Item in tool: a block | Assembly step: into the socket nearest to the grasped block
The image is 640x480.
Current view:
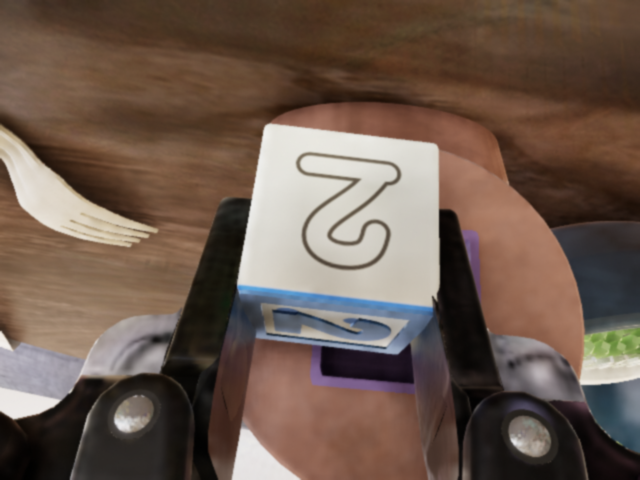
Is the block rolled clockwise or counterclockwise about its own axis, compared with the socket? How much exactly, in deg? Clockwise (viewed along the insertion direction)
1° clockwise
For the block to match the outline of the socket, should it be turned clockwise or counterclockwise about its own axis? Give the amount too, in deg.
1° counterclockwise
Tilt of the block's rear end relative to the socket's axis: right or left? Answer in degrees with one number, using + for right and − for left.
2
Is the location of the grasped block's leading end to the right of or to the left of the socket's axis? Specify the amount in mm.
14.6 mm left
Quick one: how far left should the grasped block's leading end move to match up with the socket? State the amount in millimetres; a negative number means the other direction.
-14.6
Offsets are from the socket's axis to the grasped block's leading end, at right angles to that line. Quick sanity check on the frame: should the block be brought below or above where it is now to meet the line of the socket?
Below
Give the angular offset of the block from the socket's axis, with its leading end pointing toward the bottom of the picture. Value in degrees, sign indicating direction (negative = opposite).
5
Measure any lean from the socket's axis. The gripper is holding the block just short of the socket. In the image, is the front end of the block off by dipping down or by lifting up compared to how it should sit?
down
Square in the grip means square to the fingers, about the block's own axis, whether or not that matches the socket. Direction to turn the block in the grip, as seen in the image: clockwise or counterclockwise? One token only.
counterclockwise
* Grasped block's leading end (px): [331, 275]
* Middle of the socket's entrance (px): [398, 303]
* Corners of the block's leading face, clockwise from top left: [270, 204], [402, 218], [399, 355], [249, 339]
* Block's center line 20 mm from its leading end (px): [339, 235]
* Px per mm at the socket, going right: 4.6
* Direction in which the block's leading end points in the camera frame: [-0.06, 0.42, 0.91]
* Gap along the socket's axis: 2.8 mm
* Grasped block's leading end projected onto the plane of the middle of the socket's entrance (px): [330, 278]
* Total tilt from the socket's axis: 6°
